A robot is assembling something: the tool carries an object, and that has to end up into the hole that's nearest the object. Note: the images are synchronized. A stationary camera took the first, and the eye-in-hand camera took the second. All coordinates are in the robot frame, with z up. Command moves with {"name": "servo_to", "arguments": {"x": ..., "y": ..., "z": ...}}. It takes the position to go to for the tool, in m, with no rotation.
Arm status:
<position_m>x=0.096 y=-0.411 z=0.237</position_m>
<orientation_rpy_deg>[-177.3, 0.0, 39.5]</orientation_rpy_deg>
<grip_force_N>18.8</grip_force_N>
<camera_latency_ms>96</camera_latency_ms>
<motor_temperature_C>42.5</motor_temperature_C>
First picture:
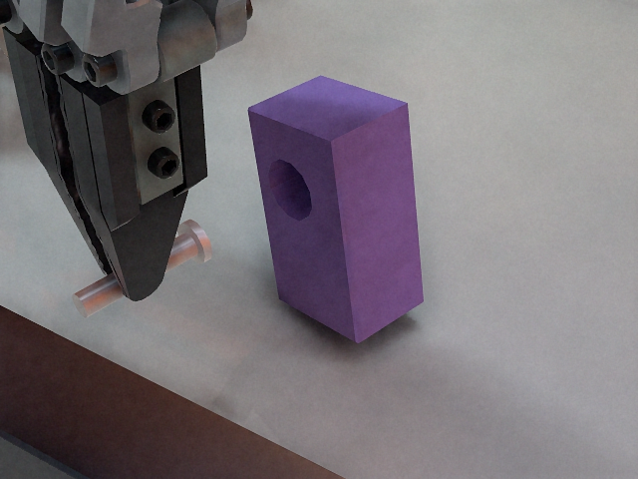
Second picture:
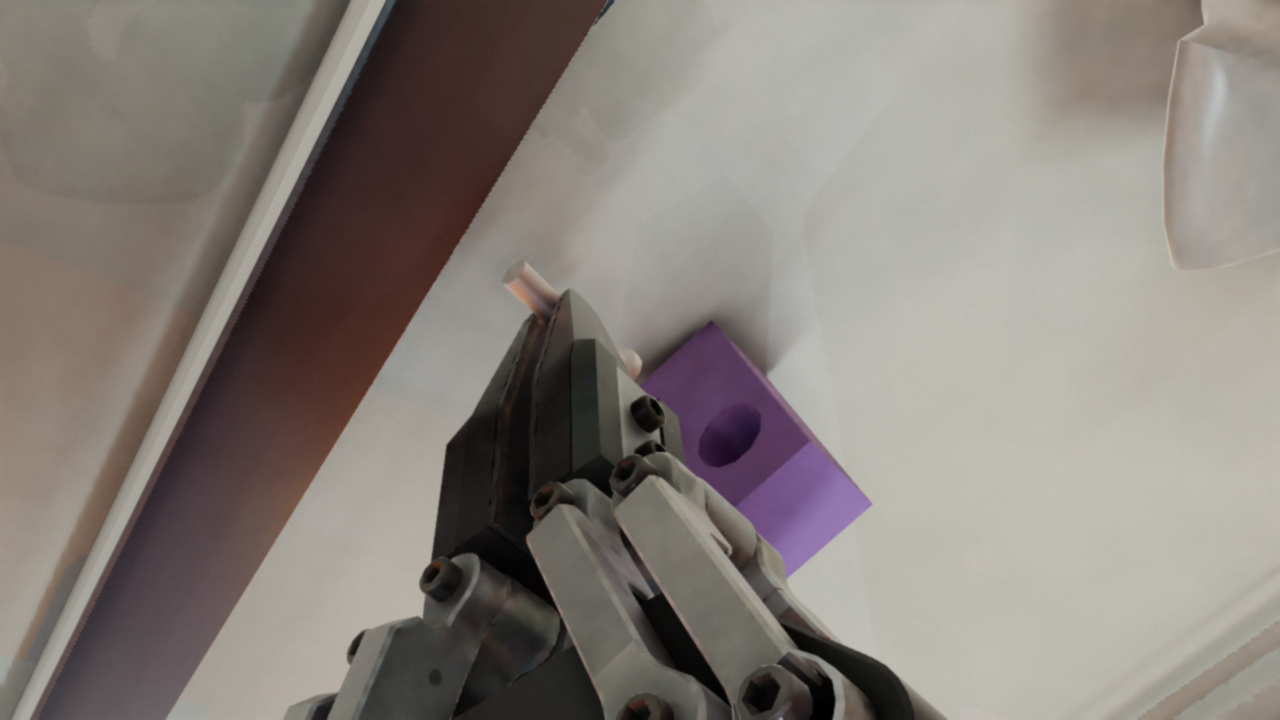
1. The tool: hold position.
{"name": "servo_to", "arguments": {"x": 0.096, "y": -0.411, "z": 0.237}}
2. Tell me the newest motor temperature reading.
42.5 C
